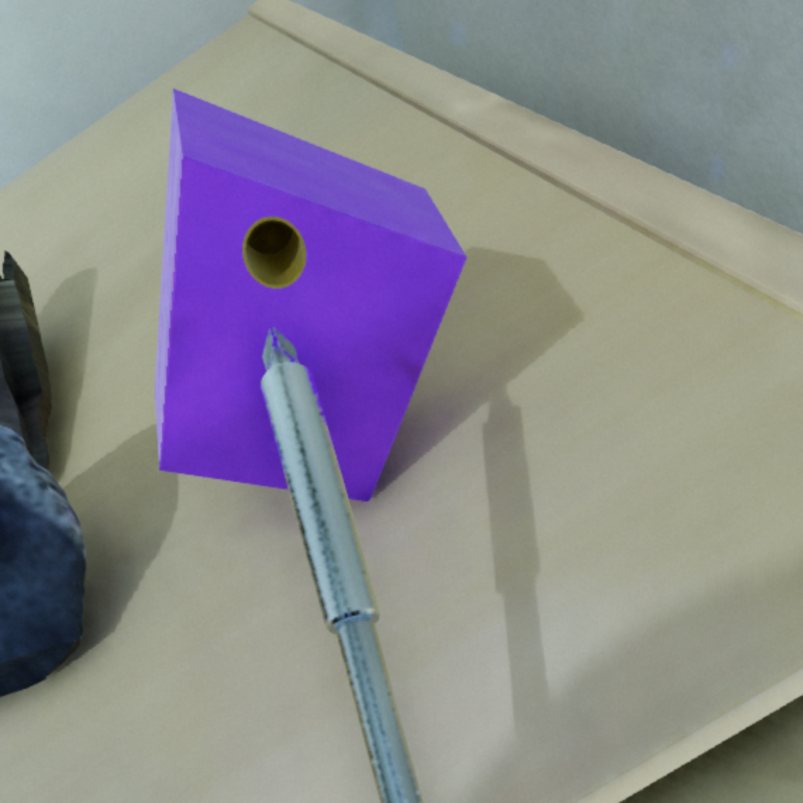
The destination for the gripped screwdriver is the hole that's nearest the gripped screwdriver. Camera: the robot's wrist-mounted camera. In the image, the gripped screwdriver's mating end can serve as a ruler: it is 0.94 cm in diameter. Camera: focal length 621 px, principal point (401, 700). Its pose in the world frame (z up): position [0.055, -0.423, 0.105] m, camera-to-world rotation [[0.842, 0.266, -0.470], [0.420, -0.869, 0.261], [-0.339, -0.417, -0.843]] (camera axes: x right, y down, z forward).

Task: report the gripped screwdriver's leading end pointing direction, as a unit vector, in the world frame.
[-0.57, 0.76, 0.32]

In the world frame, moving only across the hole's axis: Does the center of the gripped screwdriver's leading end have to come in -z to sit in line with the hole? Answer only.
No

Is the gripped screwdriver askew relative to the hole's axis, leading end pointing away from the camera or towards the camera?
Towards

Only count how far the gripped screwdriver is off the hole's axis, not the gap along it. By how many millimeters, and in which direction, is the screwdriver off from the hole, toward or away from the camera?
3.5 mm away from the camera

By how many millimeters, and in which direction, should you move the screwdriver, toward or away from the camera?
3.5 mm toward the camera

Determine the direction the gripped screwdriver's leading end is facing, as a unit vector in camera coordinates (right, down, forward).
[-0.27, -0.94, 0.19]

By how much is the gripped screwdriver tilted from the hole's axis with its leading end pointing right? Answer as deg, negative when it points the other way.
-1

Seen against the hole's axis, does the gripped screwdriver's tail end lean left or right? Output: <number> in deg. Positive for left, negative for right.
-1

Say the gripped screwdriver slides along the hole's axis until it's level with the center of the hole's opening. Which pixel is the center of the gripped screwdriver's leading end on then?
(259, 278)

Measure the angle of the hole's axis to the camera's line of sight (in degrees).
23

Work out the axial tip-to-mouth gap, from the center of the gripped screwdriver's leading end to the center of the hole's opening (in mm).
18.3

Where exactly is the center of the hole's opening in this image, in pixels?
(274, 254)

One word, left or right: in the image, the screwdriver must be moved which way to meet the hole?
right

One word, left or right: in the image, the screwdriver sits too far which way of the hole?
left

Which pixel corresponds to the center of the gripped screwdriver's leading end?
(271, 328)

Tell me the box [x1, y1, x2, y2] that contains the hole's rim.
[245, 220, 303, 285]
